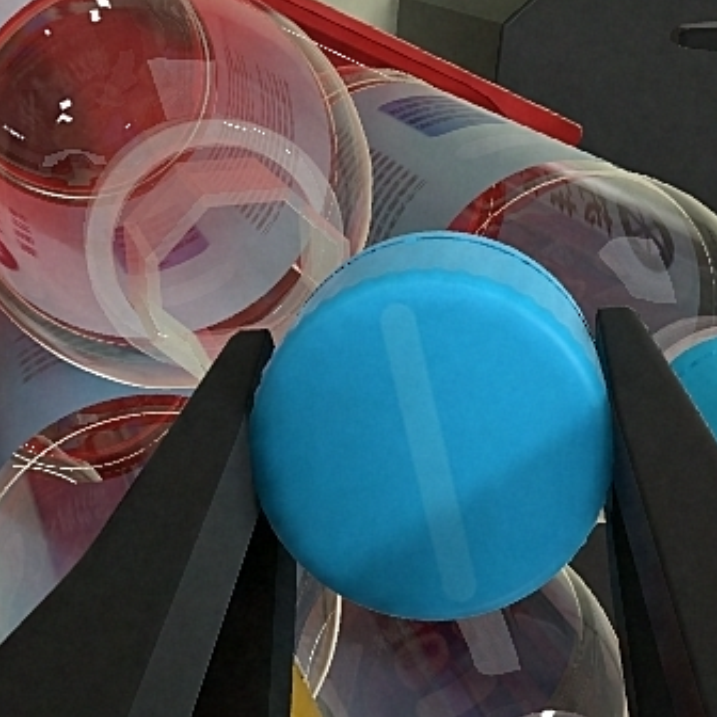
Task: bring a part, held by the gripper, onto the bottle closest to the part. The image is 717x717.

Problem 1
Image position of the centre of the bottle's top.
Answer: (252, 291)
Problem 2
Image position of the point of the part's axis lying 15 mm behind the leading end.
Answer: (433, 436)
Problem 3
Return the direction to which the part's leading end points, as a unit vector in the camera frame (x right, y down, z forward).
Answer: [0.04, -0.23, 0.97]
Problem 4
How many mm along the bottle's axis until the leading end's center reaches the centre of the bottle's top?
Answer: 31.1 mm
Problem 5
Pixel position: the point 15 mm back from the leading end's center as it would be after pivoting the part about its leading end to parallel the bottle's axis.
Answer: (503, 453)
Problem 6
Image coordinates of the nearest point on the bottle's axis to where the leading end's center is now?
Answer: (328, 389)
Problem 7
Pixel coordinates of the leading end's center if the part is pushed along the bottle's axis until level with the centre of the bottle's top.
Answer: (345, 294)
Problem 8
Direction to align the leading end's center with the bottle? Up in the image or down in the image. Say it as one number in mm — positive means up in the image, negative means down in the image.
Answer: +1.6
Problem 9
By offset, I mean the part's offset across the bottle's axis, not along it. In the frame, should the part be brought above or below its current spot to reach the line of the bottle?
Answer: Above
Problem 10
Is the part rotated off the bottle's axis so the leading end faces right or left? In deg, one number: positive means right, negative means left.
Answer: +22
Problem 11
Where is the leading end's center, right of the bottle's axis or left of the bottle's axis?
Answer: Right
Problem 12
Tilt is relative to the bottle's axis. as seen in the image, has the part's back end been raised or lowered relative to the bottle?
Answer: it's been raised.
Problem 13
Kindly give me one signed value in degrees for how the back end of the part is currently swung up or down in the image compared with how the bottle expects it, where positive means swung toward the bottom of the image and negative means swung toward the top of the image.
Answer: -7°
